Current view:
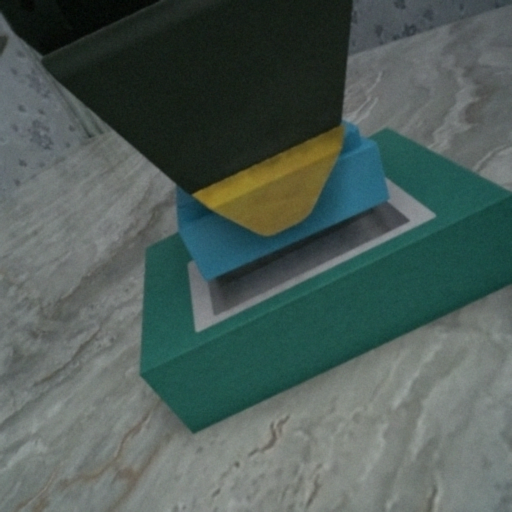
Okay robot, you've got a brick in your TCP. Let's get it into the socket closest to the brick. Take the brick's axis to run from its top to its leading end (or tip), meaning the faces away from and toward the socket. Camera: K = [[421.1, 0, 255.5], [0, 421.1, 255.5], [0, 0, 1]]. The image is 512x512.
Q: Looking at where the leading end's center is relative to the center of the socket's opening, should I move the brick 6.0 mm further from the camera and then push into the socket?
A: No. That move goes the wrong way. Tilt the brick's top 3° to the left and 4° nearer to the camera, pivoting on its leading end. Move the brick 6.0 mm nearer to the camera. Then push it straight in.

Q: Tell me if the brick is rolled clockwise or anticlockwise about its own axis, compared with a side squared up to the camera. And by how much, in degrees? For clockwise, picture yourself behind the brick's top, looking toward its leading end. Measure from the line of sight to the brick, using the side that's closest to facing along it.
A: 6° anticlockwise
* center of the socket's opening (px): (295, 242)
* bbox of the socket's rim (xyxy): [203, 181, 411, 316]
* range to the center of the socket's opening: 14.4 cm
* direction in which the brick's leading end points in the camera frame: [0.36, 0.80, 0.48]
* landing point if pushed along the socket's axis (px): (290, 234)
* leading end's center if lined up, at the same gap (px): (289, 229)
